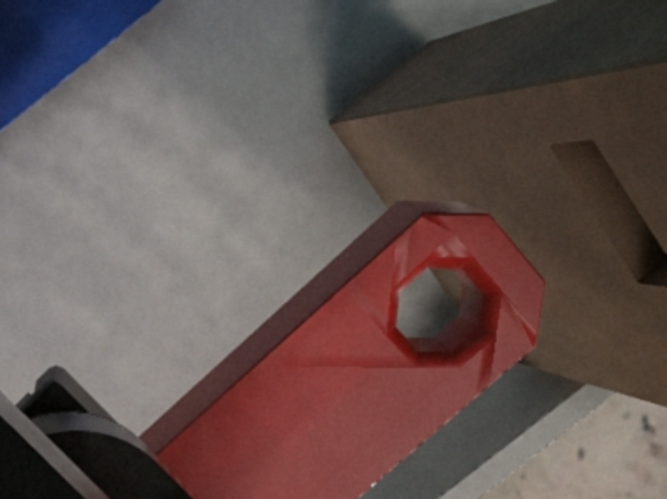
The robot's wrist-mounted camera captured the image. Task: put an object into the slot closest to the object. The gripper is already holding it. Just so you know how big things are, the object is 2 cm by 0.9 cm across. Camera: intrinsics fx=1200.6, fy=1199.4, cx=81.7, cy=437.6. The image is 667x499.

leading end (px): (502, 240)
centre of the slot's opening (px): (616, 215)
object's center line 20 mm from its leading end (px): (360, 365)
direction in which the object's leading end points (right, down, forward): [0.72, -0.67, -0.19]

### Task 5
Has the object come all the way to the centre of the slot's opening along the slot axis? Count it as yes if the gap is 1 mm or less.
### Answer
no
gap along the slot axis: 17.2 mm
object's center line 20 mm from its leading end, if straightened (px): (355, 355)

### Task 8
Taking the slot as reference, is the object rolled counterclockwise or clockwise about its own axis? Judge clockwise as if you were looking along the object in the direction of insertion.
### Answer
clockwise

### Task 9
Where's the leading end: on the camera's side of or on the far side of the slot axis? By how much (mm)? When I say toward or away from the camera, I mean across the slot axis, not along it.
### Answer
camera's side, 15.3 mm

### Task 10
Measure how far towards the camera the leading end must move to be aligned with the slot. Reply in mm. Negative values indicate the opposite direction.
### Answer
-15.3

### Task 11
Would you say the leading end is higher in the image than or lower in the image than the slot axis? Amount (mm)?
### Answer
higher, 5.8 mm

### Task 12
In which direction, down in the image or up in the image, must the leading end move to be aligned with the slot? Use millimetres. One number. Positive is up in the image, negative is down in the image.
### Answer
-5.8

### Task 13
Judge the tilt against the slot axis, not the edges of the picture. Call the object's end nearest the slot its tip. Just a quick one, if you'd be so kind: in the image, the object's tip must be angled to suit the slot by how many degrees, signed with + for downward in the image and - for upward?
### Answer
+3°

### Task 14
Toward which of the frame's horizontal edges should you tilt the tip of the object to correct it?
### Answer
Toward the bottom edge

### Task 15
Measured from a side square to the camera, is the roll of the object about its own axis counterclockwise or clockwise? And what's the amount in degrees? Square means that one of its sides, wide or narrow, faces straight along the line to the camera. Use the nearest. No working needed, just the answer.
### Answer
clockwise, 22 deg

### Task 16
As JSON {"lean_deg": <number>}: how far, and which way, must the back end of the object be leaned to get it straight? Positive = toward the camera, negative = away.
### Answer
{"lean_deg": 9}

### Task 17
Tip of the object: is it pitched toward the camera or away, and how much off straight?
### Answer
Toward, 9°
